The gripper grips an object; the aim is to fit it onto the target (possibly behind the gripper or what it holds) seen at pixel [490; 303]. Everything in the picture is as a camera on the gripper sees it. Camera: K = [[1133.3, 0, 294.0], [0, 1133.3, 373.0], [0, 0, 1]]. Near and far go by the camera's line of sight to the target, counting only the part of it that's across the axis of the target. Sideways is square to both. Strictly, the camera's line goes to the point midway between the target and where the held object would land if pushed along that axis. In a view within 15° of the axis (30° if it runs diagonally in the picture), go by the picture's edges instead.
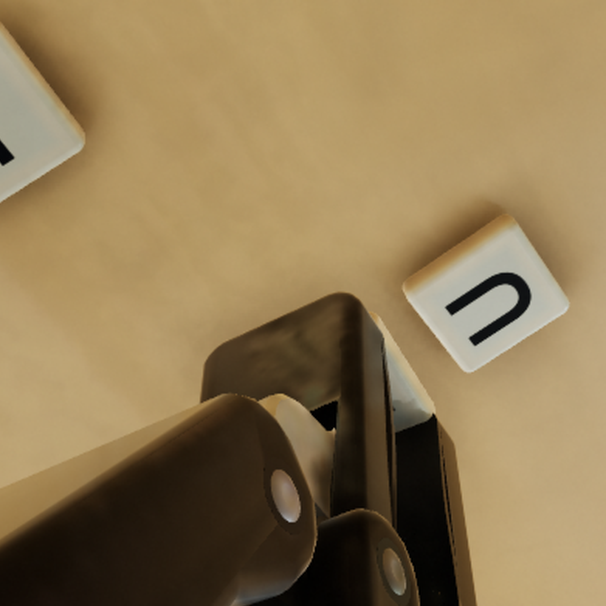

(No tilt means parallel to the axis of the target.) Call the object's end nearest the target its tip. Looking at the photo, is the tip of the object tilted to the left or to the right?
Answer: To the right.
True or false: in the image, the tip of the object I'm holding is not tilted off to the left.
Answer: True
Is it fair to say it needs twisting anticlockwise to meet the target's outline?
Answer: Yes
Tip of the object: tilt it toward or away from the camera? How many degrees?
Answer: Away, 2°
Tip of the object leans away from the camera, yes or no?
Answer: No
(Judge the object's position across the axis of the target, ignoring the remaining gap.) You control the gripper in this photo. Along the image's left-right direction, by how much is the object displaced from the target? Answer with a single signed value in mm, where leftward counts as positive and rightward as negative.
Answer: +23 mm
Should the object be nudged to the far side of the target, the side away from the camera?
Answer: Yes
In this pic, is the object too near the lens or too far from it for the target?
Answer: Too near
